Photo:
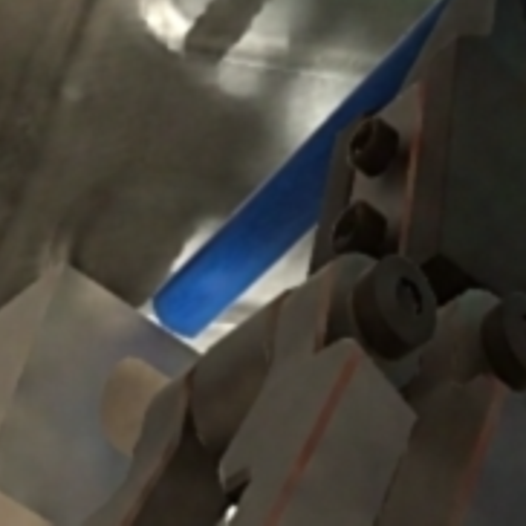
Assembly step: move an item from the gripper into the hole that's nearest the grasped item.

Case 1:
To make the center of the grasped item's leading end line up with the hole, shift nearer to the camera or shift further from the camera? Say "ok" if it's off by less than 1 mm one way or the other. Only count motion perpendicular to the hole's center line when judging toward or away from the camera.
Nearer
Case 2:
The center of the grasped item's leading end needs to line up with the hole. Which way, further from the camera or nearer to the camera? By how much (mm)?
Nearer, 9.2 mm
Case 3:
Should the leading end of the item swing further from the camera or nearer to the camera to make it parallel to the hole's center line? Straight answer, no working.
Further
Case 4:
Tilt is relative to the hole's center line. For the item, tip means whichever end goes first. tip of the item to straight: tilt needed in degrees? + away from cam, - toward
+8.4°
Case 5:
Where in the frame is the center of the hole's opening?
[149, 415]
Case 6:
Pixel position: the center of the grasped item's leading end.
[170, 319]
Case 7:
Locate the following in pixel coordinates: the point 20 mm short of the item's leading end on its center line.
[257, 235]
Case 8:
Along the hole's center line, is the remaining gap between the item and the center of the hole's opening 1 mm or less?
Yes
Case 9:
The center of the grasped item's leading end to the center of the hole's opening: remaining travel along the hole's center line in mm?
0.6 mm
